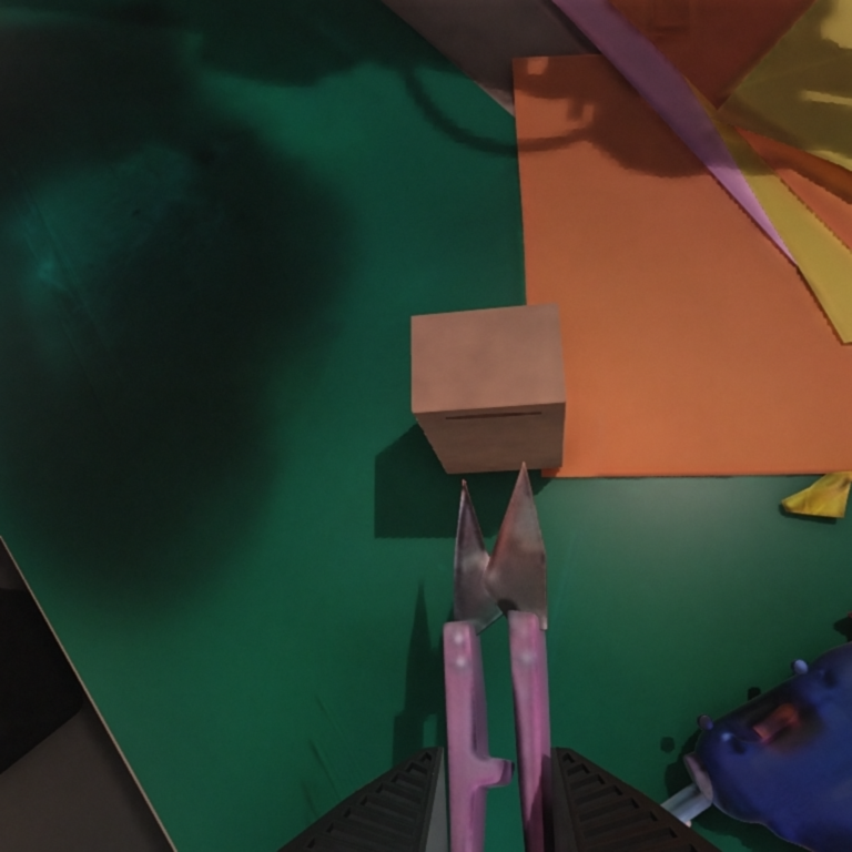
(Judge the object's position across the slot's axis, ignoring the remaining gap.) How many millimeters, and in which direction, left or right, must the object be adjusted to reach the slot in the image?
0.6 mm, right
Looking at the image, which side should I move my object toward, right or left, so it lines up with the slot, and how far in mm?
Right, 0.6 mm
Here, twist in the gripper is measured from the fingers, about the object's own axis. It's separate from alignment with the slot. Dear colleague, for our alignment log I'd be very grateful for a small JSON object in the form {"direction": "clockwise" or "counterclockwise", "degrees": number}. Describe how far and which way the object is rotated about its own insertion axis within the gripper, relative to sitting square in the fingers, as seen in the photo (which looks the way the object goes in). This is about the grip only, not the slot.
{"direction": "counterclockwise", "degrees": 28}
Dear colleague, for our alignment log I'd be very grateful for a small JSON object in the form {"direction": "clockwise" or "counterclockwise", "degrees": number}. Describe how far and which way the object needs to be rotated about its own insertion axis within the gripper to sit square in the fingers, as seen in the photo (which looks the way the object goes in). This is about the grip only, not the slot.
{"direction": "clockwise", "degrees": 28}
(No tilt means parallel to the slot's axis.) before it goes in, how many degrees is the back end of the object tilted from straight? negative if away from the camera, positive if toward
+13°
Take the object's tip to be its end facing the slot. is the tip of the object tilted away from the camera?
yes
